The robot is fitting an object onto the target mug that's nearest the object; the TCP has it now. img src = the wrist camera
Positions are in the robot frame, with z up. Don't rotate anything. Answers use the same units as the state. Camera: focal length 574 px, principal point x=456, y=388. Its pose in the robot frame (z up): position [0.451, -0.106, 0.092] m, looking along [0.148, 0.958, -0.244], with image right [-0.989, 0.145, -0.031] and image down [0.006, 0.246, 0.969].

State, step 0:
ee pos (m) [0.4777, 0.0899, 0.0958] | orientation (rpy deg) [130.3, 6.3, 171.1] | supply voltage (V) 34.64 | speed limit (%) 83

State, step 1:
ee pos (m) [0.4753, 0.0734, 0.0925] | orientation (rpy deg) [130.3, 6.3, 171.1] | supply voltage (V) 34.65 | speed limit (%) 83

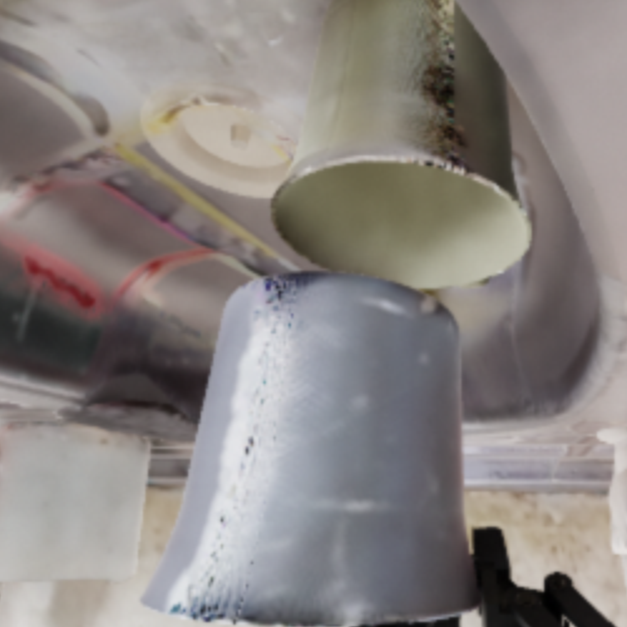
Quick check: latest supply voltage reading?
34.65 V
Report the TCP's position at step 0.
[0.4777, 0.0899, 0.0958]
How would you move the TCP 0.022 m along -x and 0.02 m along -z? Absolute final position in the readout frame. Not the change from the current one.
[0.4533, 0.0734, 0.0725]
